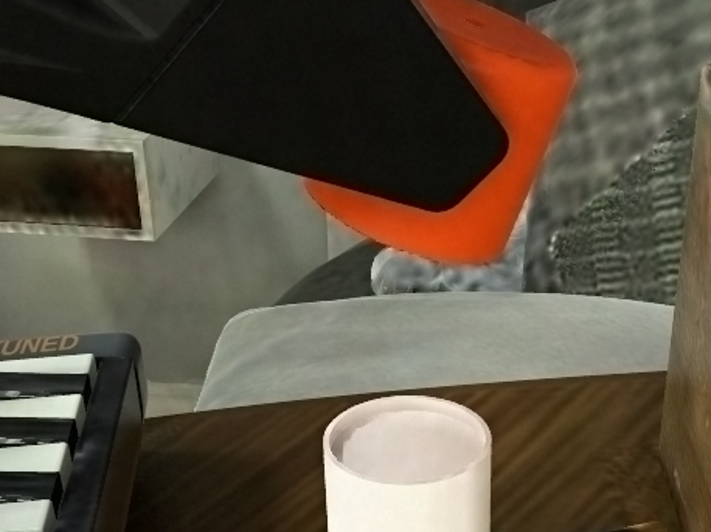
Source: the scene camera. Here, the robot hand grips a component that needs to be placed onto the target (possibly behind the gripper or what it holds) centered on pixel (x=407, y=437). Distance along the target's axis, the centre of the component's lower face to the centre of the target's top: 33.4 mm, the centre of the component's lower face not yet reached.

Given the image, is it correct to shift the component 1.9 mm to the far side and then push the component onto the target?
Not yet. Tilt the component's top 21° left, pivoting on its bottom. Then make that move, and slide it straight on.
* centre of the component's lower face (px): (404, 209)
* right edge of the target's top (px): (492, 435)
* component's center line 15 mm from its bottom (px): (448, 92)
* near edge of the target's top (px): (408, 485)
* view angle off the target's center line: 58°
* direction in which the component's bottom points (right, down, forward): [-0.35, 0.80, 0.49]
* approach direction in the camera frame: [0.01, 0.85, 0.53]
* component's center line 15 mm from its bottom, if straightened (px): (401, 84)
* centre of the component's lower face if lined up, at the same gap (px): (402, 204)
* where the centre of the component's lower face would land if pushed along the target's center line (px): (408, 444)
